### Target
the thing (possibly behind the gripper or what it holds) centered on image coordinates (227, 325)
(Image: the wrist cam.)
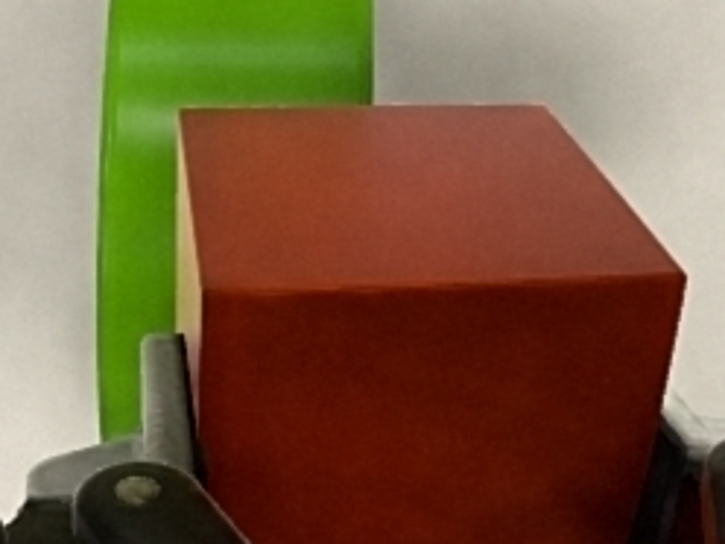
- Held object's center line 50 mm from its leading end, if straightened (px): (377, 465)
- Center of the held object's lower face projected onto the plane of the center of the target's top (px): (352, 247)
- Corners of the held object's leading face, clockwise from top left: (175, 106), (545, 102), (507, 415), (176, 428)
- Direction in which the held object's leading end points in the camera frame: [-0.01, -0.40, 0.91]

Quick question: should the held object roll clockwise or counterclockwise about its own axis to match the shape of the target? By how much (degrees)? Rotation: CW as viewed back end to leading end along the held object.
Clockwise, 1.1°
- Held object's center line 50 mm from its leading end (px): (428, 481)
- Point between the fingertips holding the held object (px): (374, 380)

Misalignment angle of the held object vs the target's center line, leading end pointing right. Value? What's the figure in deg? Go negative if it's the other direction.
-6.5

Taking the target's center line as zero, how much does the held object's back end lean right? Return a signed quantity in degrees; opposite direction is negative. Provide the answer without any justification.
6.5

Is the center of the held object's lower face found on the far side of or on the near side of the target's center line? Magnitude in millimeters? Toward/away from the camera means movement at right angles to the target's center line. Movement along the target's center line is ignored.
Near side, 13 mm
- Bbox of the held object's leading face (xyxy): [175, 102, 545, 428]
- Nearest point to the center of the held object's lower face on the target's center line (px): (225, 354)

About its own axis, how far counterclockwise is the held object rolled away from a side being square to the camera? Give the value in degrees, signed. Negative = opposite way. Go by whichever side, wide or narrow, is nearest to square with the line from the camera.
-20.8
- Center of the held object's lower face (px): (355, 273)

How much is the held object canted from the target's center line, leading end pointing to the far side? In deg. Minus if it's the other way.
-2.9

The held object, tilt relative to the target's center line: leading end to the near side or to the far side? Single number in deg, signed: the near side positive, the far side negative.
2.9
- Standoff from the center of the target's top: 9 mm
